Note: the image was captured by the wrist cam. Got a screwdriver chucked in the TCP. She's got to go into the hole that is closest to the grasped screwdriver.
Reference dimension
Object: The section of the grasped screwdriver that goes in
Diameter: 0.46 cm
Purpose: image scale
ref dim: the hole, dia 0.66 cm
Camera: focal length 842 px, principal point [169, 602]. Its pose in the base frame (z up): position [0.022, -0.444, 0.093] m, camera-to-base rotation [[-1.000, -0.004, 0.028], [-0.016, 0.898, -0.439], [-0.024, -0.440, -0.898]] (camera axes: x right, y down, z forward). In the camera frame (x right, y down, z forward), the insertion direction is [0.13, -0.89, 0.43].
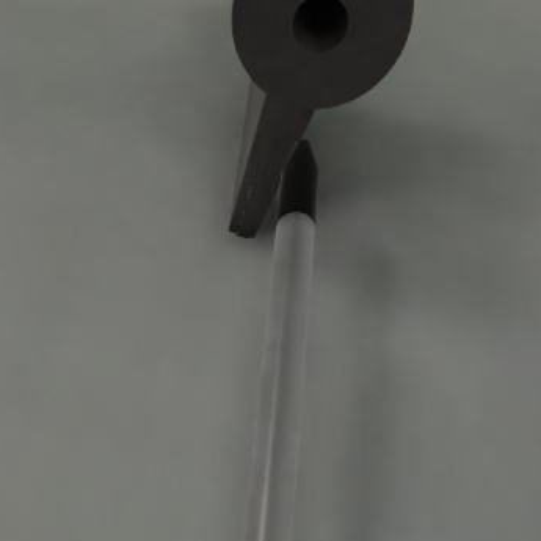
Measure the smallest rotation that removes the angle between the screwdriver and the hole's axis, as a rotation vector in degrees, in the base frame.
[-1, 0, 0]
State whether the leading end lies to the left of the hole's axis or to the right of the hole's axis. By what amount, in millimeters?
Left, 0.7 mm
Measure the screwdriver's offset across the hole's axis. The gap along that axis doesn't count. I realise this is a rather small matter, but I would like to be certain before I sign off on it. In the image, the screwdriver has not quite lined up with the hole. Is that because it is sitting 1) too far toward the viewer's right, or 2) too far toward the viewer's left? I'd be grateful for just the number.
2
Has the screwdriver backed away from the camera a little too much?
Yes
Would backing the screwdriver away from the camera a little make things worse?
Yes
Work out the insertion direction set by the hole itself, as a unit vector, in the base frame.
[-0.12, -0.99, 0.00]
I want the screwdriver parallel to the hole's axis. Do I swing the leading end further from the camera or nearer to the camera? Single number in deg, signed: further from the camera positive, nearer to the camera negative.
-1
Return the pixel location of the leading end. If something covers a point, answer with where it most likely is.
[303, 144]
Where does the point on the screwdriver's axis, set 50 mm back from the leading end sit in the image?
[272, 481]
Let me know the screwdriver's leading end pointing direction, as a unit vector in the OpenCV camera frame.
[0.13, -0.89, 0.44]
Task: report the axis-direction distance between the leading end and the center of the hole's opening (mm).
11.9 mm
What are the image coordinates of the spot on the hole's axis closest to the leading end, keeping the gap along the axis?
[314, 86]
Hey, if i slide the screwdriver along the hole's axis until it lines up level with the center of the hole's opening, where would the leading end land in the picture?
[309, 82]
